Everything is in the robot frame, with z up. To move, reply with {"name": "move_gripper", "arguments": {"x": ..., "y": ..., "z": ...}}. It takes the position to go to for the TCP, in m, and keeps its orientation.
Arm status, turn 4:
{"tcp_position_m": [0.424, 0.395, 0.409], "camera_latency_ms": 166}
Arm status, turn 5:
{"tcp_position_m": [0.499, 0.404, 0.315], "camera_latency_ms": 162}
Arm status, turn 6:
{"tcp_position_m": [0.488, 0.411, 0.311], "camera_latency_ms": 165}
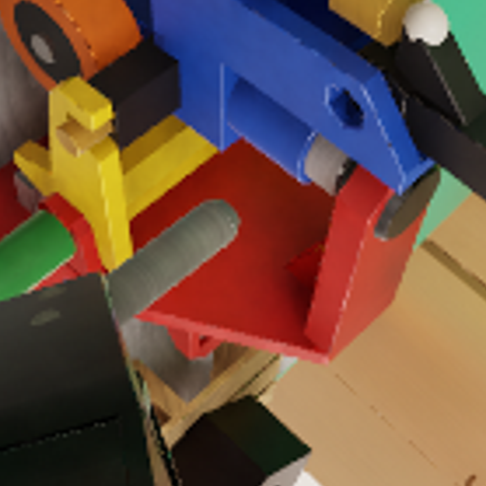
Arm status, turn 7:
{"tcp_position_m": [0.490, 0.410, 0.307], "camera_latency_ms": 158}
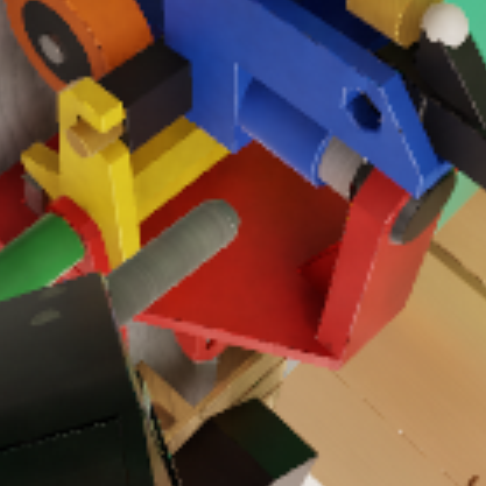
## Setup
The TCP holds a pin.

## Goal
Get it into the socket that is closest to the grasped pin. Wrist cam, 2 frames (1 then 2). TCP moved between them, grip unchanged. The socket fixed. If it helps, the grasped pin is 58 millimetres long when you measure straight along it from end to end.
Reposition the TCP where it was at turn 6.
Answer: {"name": "move_gripper", "arguments": {"x": 0.488, "y": 0.411, "z": 0.311}}
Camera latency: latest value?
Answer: 158 ms
